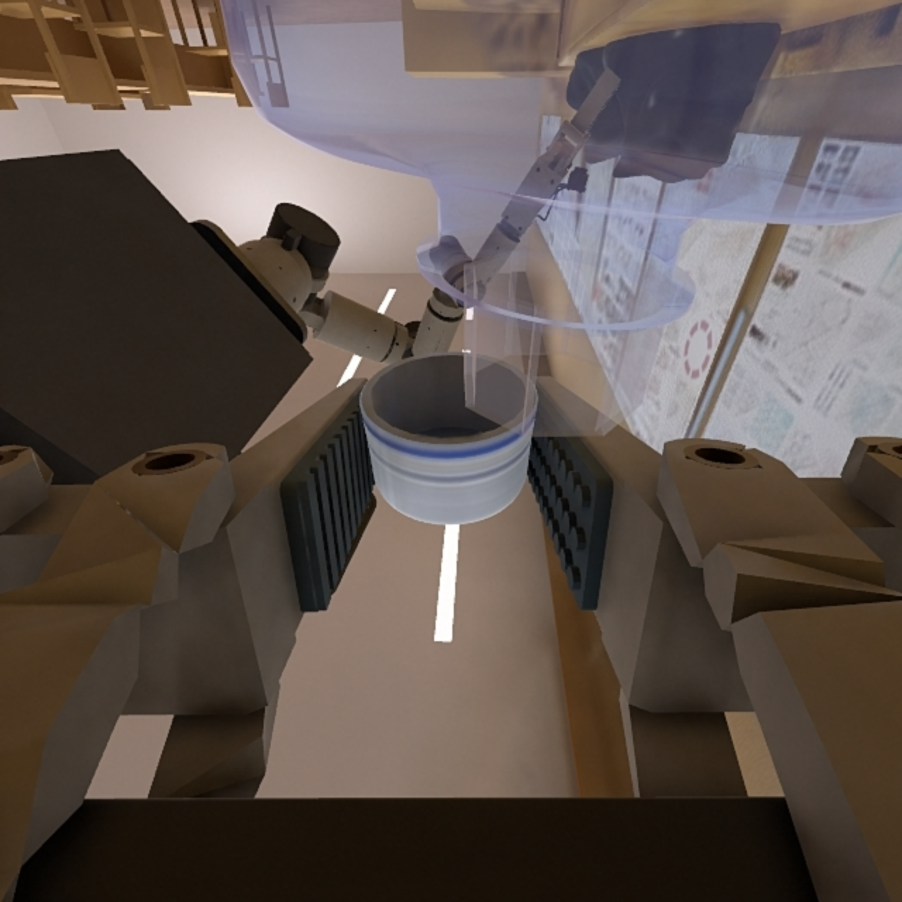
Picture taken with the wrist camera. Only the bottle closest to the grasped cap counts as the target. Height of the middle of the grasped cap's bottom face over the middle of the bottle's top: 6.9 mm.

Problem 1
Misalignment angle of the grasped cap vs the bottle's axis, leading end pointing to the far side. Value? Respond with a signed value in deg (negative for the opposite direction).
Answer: -0.9
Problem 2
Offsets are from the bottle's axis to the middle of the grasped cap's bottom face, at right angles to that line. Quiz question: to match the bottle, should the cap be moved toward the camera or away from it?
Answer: Toward it
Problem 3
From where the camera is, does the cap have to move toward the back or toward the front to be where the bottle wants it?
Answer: front
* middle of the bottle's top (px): (547, 387)
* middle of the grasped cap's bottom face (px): (448, 390)
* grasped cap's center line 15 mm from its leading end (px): (449, 451)
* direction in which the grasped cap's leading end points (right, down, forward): [-0.02, -0.78, -0.63]
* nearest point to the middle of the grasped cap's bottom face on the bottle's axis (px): (542, 423)
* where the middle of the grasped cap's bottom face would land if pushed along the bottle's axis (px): (447, 357)
